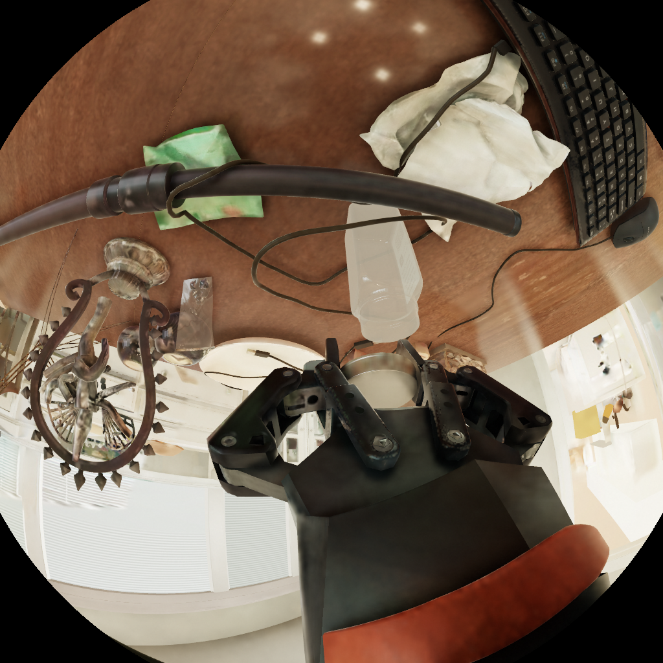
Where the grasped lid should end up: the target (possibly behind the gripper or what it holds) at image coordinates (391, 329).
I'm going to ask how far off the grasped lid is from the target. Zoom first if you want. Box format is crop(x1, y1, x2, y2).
crop(280, 230, 460, 410)
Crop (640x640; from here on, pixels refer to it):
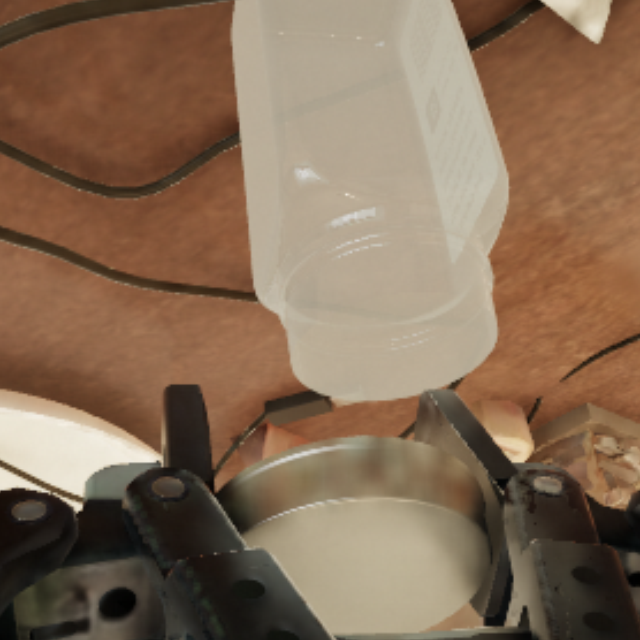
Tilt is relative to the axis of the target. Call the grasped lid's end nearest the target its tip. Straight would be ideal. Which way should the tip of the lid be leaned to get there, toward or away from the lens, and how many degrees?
Toward the lens, 15°
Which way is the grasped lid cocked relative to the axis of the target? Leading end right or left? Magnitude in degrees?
Left, 2°
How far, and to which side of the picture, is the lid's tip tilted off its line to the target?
2° to the left
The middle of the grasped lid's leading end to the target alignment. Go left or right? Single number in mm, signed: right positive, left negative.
+13.0
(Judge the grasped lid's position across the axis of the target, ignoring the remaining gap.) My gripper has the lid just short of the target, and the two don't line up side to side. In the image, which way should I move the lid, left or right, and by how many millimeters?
Right, 13.0 mm
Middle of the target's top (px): [395, 352]
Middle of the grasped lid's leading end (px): [341, 527]
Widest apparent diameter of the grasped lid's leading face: 288 px
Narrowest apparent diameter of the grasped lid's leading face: 164 px
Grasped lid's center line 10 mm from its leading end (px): [349, 582]
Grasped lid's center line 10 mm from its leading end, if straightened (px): [348, 589]
